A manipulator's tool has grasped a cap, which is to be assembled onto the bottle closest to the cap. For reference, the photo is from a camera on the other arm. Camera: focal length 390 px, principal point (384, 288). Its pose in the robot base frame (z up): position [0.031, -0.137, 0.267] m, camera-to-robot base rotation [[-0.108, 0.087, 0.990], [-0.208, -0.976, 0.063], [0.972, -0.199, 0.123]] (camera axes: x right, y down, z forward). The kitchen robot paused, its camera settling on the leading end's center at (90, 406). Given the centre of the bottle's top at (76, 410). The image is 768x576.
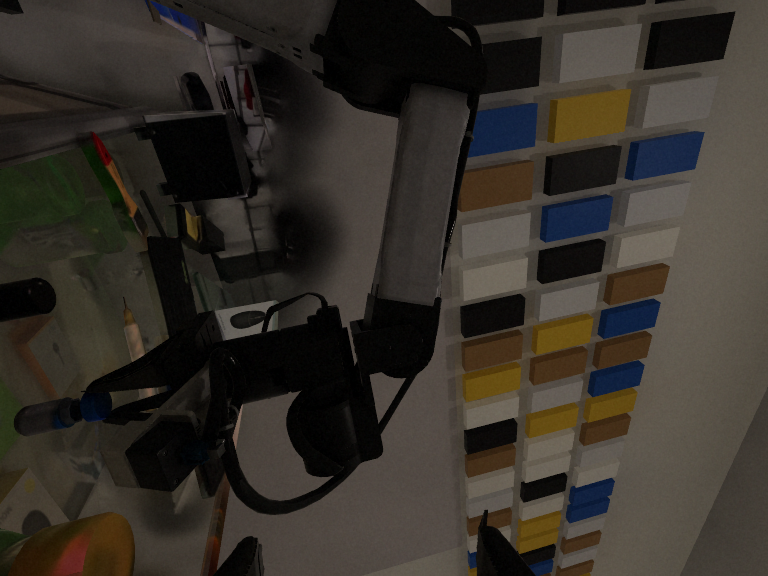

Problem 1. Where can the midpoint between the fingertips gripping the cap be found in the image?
(98, 402)
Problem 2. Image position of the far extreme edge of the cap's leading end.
(100, 403)
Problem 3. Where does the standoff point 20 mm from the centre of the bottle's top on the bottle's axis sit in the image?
(102, 404)
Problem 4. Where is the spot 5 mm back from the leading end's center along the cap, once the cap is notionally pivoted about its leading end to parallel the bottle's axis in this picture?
(97, 404)
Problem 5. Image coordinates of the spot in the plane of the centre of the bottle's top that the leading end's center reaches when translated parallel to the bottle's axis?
(68, 410)
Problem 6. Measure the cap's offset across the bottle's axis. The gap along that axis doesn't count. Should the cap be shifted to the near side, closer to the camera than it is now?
No
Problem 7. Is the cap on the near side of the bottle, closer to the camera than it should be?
Yes
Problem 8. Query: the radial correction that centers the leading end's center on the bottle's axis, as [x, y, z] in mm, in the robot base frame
[9.2, -1.8, 0.0]
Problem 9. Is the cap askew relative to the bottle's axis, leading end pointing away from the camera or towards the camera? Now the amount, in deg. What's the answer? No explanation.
0°
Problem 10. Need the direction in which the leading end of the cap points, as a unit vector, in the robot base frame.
[0.01, 0.02, -1.00]
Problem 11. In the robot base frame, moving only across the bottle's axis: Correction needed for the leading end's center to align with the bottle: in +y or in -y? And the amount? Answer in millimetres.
-y, 1.8 mm
